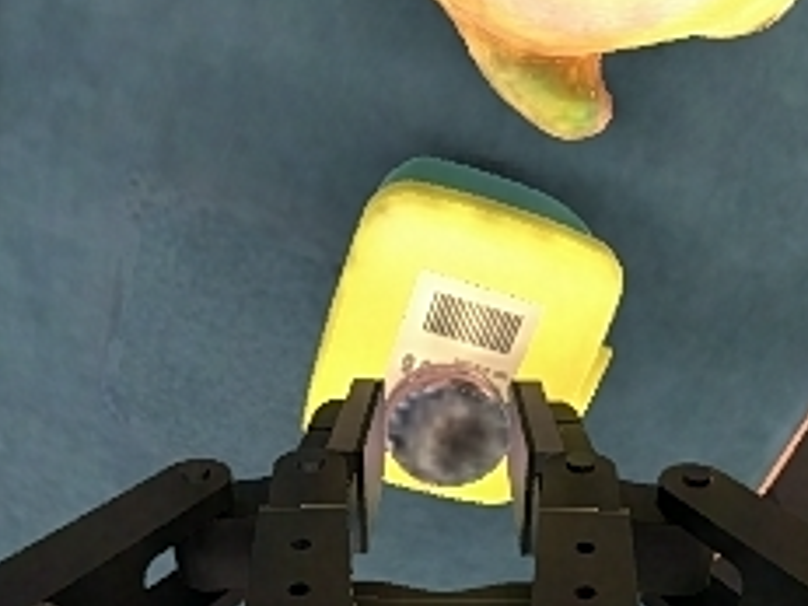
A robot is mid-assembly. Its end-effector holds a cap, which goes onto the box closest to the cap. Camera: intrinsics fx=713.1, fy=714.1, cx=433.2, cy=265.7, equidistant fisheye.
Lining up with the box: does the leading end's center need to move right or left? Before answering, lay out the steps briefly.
Leading end at [446, 418], box at [455, 375]
Gap along the axis ≈ 29.1 mm
Pushed straight on, it lands at [446, 355]
Its miss has a component of 8.8 px left
Scale that way ≈ 3.8 px/mm
Offset = 8.8 / 3.8 = 2.3 mm
=> Right
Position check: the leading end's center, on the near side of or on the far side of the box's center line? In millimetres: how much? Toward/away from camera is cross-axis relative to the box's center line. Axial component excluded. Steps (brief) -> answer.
Leading end at [446, 418], box at [455, 375]
Gap along the axis ≈ 29.1 mm
Pushed straight on, it lands at [446, 355]
Its miss has a component of 20.6 px to the near side
Scale that way ≈ 3.27 px/mm
Offset = 20.6 / 3.27 = 6.3 mm
=> 6.3 mm to the near side
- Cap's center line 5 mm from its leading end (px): [445, 429]
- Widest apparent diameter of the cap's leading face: 125 px
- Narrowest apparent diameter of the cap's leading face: 107 px
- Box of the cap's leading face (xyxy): [384, 362, 508, 470]
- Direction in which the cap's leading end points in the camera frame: [0.03, -0.30, 0.95]
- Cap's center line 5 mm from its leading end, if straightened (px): [446, 431]
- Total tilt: 5°
